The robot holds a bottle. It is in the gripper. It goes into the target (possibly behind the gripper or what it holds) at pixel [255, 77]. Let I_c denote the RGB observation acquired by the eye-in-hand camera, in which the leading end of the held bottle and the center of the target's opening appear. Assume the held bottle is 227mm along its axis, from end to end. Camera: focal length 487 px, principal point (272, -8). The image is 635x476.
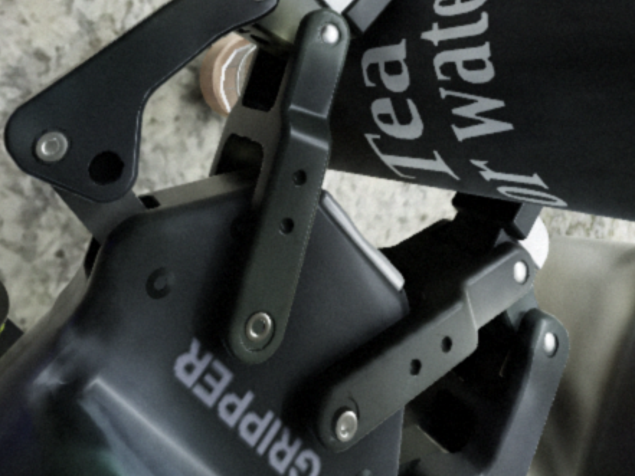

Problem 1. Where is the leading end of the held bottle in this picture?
(257, 84)
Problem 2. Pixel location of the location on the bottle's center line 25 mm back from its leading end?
(284, 81)
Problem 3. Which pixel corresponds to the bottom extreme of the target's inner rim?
(251, 120)
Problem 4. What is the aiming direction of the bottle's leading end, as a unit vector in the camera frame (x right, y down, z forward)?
[-0.50, 0.20, 0.84]
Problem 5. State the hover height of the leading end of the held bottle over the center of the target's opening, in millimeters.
9.1
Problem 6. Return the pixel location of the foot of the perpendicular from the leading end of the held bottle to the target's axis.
(262, 78)
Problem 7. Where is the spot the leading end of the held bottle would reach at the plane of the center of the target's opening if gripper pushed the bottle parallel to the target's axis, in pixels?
(250, 83)
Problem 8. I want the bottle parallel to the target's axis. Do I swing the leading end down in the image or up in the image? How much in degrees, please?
5.6° up
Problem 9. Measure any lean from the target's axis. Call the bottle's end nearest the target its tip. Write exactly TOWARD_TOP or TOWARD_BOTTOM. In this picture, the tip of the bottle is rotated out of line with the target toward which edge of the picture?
TOWARD_BOTTOM
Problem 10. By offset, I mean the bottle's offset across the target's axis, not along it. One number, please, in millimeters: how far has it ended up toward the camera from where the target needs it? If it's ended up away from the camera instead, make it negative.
+2.4 mm
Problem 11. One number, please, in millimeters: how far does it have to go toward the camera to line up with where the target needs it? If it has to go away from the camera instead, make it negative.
-2.4 mm
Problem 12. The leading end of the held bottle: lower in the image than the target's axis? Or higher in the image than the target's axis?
lower
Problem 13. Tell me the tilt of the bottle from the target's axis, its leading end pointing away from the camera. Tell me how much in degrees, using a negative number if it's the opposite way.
-4.7
